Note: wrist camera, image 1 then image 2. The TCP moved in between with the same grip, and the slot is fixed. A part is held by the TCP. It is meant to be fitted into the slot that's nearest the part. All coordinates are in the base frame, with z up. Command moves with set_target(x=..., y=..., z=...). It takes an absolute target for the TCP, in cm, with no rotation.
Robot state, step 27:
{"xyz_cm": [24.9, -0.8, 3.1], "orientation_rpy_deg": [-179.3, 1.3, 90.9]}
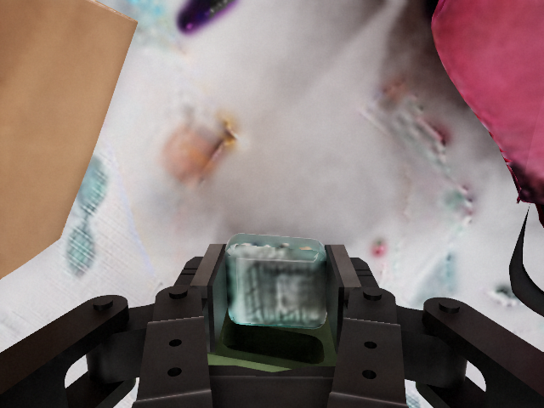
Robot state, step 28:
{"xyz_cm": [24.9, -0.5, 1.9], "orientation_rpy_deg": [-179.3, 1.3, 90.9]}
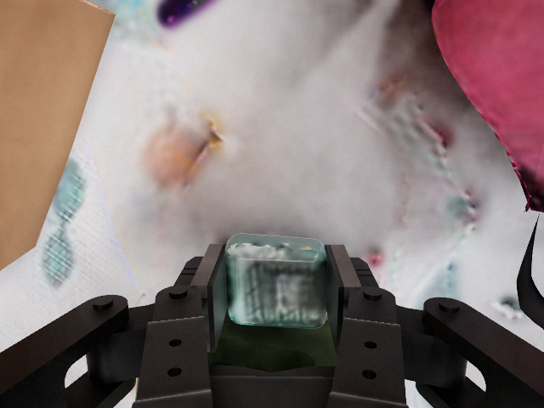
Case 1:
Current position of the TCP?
[24.9, -0.5, 1.9]
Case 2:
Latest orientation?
[-179.3, 1.3, 90.9]
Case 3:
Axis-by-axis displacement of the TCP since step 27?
[0.0, 0.3, -1.2]
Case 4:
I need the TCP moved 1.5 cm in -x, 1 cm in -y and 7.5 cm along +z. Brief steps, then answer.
Now at [24.9, -0.5, 1.9]
Move by [-1.5, -1.0, 7.5]
x: 24.9 - 1.5 = 23.4
y: -0.5 - 1.0 = -1.5
z: 1.9 + 7.5 = 9.4
Answer: set_target(x=23.4, y=-1.5, z=9.4)
